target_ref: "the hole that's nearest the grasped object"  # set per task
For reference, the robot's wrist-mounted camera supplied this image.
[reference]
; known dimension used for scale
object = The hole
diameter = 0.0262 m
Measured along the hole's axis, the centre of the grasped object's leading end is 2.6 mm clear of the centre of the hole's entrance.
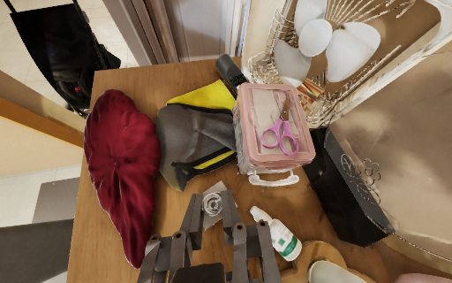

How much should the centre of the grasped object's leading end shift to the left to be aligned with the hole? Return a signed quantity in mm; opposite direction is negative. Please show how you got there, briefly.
Leading end at (213,205), hole at (215,201)
Gap along the axis ≈ 2.6 mm
Pushed straight in, it lands at (213,205)
Its miss has a component of 1.9 px to the left
Scale that way ≈ 0.73 px/mm
Offset = 1.9 / 0.73 = 2.6 mm
Answer: -2.6
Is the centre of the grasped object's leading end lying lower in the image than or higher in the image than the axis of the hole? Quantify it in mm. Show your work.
Leading end at (213,205), hole at (215,201)
Gap along the axis ≈ 2.6 mm
Pushed straight in, it lands at (213,205)
Its miss has a component of 3.3 px toward the bottom of the picture
Scale that way ≈ 0.79 px/mm
Offset = 3.3 / 0.79 = 4.2 mm
Answer: lower, 4.2 mm
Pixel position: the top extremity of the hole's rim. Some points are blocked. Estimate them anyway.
(216,191)
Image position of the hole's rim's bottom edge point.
(215,212)
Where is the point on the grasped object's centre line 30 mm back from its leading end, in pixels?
(212,204)
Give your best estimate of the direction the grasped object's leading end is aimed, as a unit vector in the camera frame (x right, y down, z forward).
[-0.02, 0.42, 0.91]
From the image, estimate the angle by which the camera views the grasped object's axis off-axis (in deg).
4°
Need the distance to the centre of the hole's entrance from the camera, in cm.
22.4 cm
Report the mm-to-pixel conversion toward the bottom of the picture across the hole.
0.8
